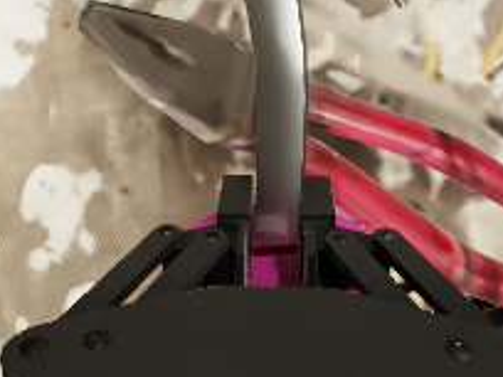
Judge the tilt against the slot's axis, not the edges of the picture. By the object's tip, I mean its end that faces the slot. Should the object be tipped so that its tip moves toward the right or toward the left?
Its tip should move toward the left.
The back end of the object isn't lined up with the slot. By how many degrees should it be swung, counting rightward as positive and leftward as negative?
+3°
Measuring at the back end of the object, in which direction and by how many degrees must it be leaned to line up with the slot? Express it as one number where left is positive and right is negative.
-3°
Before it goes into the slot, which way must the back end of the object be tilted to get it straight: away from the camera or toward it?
The back end must be tilted 7° away from the camera.
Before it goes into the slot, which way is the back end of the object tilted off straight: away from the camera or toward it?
The back end is tilted 7° toward the camera.
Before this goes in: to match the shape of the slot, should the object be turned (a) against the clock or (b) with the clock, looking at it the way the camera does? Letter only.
a
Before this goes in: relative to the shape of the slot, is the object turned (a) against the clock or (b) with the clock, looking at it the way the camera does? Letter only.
b
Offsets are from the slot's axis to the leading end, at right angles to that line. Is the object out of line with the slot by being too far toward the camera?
Yes
